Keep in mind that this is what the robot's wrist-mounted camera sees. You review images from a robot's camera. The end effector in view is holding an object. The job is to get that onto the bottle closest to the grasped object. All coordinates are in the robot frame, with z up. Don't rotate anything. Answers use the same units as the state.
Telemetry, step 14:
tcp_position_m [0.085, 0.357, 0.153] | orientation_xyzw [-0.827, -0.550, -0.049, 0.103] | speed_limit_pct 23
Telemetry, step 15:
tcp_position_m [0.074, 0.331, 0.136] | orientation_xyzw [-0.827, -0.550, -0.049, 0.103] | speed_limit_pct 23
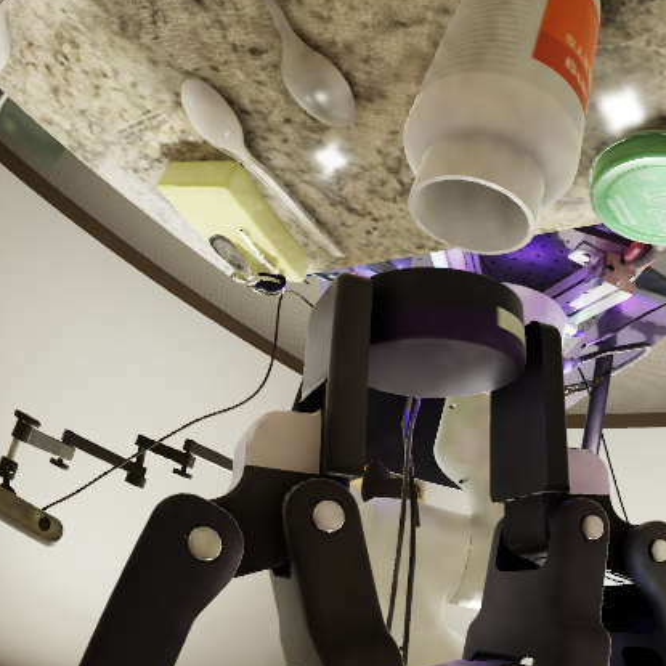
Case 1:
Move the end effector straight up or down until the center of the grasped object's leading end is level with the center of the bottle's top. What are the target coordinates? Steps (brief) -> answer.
Now at [0.074, 0.331, 0.136]
Move by [0.000, 0.000, -0.031]
x: 0.074 + 0.000 = 0.074
y: 0.331 + 0.000 = 0.331
z: 0.136 - 0.031 = 0.105
Final answer: [0.074, 0.331, 0.105]

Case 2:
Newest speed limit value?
23%

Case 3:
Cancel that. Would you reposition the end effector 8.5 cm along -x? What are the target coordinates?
[-0.011, 0.331, 0.136]

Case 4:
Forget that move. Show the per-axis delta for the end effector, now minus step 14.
[-0.011, -0.026, -0.017]

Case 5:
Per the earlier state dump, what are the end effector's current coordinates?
[0.074, 0.331, 0.136]
